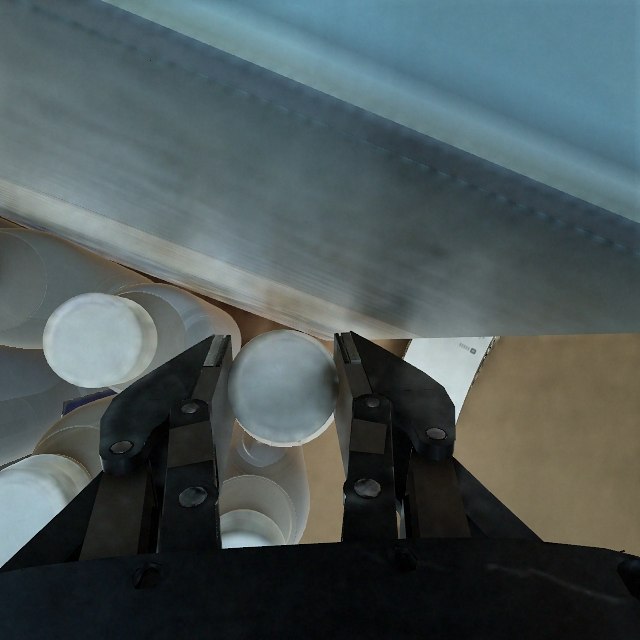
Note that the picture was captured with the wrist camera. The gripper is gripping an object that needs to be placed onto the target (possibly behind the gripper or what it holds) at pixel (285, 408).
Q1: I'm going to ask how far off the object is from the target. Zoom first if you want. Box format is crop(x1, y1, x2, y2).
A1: crop(210, 260, 390, 440)
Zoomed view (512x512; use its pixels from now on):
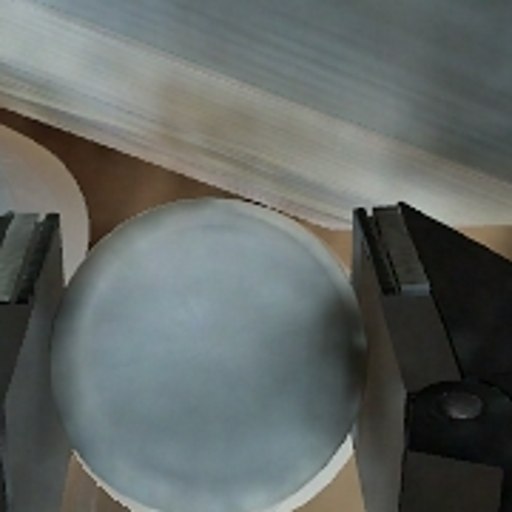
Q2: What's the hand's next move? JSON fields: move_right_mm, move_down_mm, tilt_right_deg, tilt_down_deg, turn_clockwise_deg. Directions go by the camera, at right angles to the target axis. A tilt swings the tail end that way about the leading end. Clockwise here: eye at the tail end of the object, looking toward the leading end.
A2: {"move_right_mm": 0.7, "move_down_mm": 7.2, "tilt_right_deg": 0, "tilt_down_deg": 13, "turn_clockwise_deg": 0}
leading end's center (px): (210, 370)
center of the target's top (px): (216, 422)
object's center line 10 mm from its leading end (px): (210, 359)
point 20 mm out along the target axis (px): (216, 452)
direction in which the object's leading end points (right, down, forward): [-0.08, 0.28, 0.96]
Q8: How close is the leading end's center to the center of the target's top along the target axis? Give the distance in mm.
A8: Unclear from nearly end-on: about 3 to 19 mm. A side view would help.
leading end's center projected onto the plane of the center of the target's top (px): (210, 361)
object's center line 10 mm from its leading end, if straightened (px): (210, 381)
